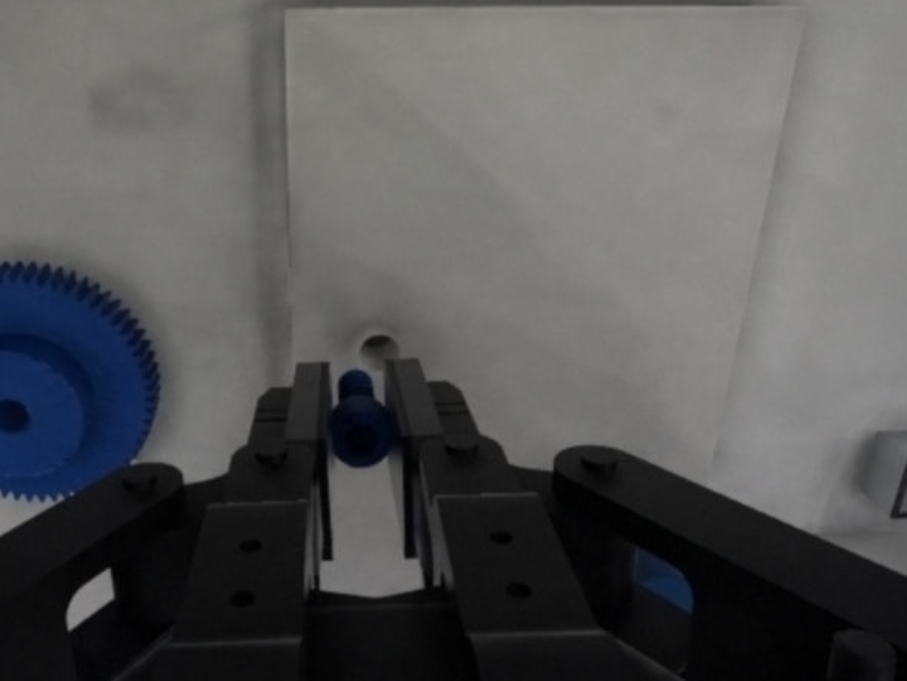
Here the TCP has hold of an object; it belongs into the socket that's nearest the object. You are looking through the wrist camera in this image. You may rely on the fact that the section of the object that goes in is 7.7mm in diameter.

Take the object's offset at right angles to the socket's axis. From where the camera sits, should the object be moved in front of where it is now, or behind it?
in front
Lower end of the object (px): (354, 385)
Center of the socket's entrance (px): (379, 353)
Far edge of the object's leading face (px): (357, 401)
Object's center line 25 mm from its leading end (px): (361, 436)
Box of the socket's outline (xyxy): [360, 335, 398, 371]
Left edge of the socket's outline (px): (360, 356)
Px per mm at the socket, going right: 4.3
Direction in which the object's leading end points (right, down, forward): [-0.01, -0.30, 0.96]
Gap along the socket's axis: 10 mm
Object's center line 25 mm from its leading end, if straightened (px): (362, 446)
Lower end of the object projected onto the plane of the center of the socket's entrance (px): (352, 365)
